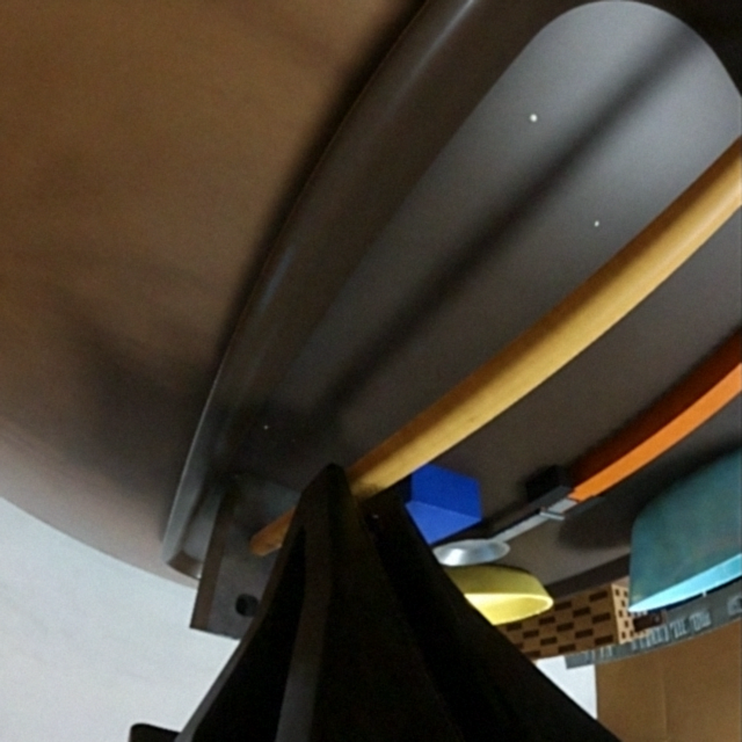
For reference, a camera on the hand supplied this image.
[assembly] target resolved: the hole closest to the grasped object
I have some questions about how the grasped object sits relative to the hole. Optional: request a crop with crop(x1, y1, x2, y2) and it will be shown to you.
crop(200, 480, 320, 600)
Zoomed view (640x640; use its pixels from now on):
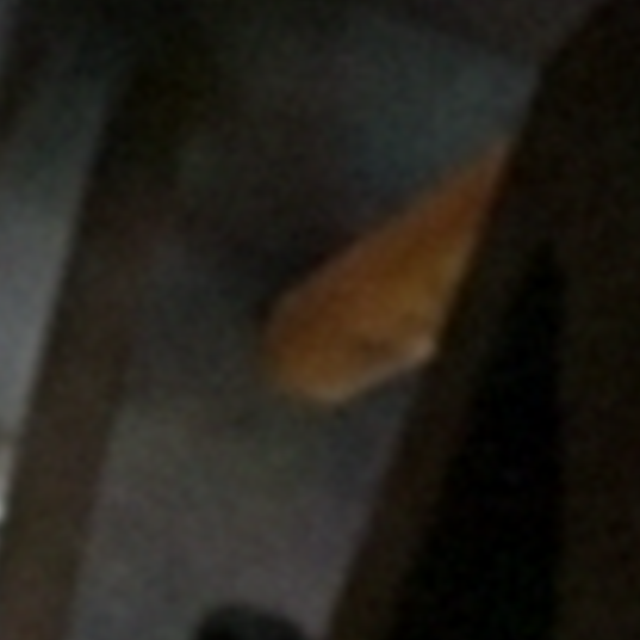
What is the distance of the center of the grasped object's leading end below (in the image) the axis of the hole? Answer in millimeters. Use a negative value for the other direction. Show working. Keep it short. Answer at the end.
Leading end at [307, 351], hole at [320, 310]
Gap along the axis ≈ 0.7 mm
Pushed straight in, it lands at [304, 353]
Its miss has a component of 46.0 px toward the bottom of the picture
Scale that way ≈ 13.79 px/mm
Offset = 46.0 / 13.79 = 3.3 mm
So: 3.3
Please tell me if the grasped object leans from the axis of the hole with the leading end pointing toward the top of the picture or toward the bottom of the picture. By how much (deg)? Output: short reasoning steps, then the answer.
Leading end at [307, 351]
10 mm back along its center line: [359, 320]
If it were straight, that would be at [357, 322]
The difference has a component of 2.0 px toward the top of the picture
At about 14.81 px/mm, that's 2.0 / 14.81 = 0.1 mm
Its rear end leans asin(0.1 / 10) = 1° that way, so its leading end points toward the bottom of the picture
So: Down, 1 degree
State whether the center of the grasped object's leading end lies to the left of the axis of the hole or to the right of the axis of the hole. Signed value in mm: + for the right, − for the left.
-0.7
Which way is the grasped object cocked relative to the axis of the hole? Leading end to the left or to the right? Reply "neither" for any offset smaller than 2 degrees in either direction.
neither
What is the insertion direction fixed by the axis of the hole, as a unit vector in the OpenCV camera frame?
[-0.56, 0.56, 0.61]
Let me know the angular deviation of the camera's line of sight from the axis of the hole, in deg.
23 degrees
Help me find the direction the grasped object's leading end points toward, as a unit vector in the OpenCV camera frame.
[-0.56, 0.57, 0.60]
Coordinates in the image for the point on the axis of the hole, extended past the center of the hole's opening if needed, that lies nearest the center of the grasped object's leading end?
[323, 308]
